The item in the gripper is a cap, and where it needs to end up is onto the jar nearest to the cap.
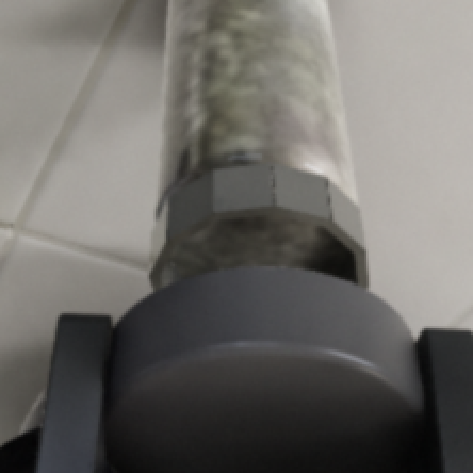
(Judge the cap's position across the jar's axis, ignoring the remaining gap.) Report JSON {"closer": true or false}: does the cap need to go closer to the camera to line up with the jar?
{"closer": false}
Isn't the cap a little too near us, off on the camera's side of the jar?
Yes
